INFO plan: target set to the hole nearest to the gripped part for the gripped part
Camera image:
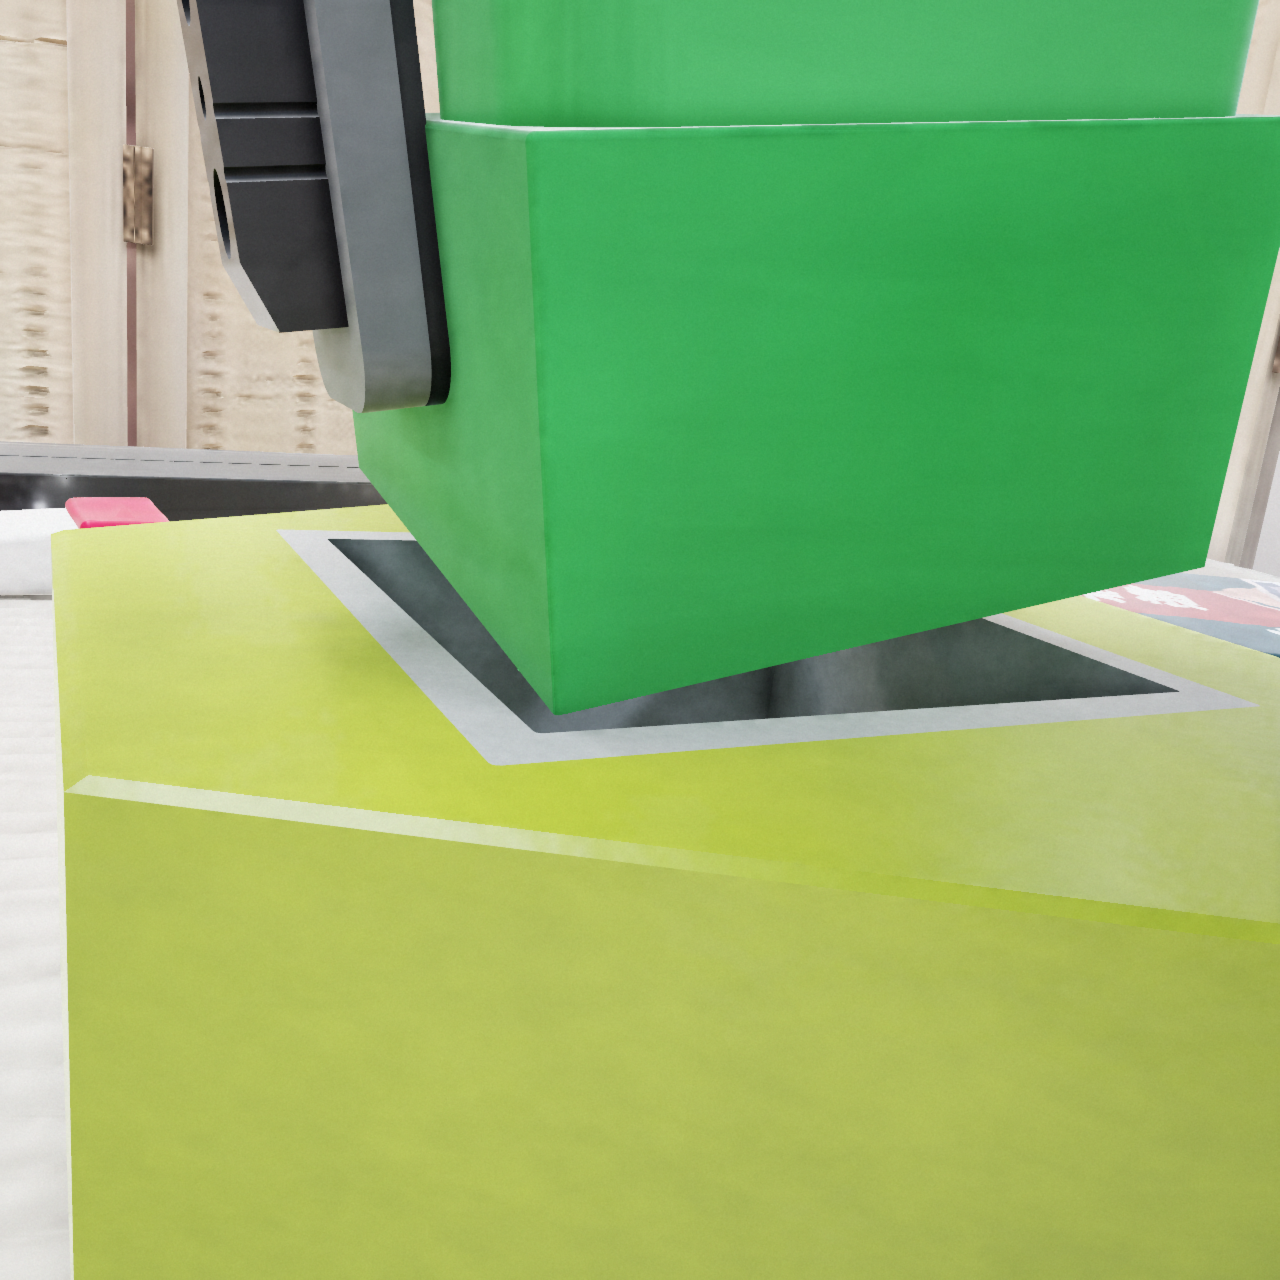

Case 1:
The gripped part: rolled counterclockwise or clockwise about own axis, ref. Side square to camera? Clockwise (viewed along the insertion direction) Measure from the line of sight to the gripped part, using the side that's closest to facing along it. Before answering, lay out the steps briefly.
Across its leading end, its midline runs from (432, 560) to (977, 469)
Square to the camera, that would run from (430, 503) to (1047, 518)
So it's rolled about 30° counterclockwise
Answer: Counterclockwise
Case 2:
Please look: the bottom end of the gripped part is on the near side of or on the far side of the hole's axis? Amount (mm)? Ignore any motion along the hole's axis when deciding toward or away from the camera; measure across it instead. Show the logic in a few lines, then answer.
Leading end at (732, 510), hole at (709, 607)
Gap along the axis ≈ 10.4 mm
Pushed straight in, it lands at (719, 609)
Its miss has a component of 0.5 px to the near side
Scale that way ≈ 2.1 px/mm
Offset = 0.5 / 2.1 = 0.2 mm
Answer: Near side, 0.2 mm
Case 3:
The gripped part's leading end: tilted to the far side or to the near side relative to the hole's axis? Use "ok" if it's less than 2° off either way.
Far side
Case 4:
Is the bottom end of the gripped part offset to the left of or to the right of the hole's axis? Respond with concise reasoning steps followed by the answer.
Leading end at (732, 510), hole at (709, 607)
Gap along the axis ≈ 10.4 mm
Pushed straight in, it lands at (719, 609)
Its miss has a component of 10.1 px right
Scale that way ≈ 9.59 px/mm
Offset = 10.1 / 9.59 = 1.1 mm
Answer: Right
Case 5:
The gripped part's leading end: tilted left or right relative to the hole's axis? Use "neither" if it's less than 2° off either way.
Right
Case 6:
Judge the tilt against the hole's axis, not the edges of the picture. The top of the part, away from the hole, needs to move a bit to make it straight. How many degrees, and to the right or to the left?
5° to the right
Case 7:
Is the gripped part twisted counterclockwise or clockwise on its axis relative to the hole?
Clockwise
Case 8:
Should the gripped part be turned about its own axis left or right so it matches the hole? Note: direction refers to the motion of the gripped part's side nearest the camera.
Right
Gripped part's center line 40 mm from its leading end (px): (747, 72)
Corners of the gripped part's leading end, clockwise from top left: (358, 466), (823, 404), (1207, 566), (554, 716)
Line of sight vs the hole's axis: 77°
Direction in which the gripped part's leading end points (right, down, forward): [0.00, 0.90, 0.44]
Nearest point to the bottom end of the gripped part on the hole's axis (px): (722, 508)
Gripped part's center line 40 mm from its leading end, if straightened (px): (788, 84)
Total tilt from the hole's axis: 13°
